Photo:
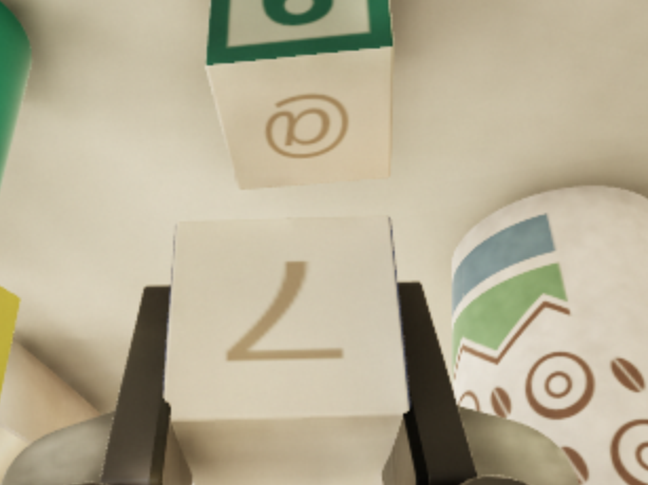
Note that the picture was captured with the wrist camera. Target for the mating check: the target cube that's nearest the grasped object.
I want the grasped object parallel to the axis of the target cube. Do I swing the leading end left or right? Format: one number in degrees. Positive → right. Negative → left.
+1
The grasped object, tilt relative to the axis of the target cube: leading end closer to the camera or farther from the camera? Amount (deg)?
0°
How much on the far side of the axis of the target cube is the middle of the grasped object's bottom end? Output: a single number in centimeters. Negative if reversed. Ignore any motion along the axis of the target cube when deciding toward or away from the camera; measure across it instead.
+0.2
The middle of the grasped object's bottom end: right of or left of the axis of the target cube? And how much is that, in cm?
0.4 cm left
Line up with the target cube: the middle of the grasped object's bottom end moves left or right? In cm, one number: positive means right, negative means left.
+0.4
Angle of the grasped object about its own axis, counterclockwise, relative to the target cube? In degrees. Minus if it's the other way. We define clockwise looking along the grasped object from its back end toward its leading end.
-5
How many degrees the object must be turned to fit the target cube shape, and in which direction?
5° counterclockwise
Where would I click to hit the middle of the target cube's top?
(306, 127)
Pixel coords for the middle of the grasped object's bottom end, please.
(285, 276)
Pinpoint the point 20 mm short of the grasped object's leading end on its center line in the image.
(287, 392)
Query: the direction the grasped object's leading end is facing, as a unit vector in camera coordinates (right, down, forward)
[-0.01, -0.89, 0.46]
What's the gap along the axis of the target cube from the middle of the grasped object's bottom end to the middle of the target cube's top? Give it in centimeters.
3.0 cm
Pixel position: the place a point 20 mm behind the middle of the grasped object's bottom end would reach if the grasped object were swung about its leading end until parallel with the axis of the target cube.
(285, 392)
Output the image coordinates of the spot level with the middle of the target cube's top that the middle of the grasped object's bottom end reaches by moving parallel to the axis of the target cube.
(285, 135)
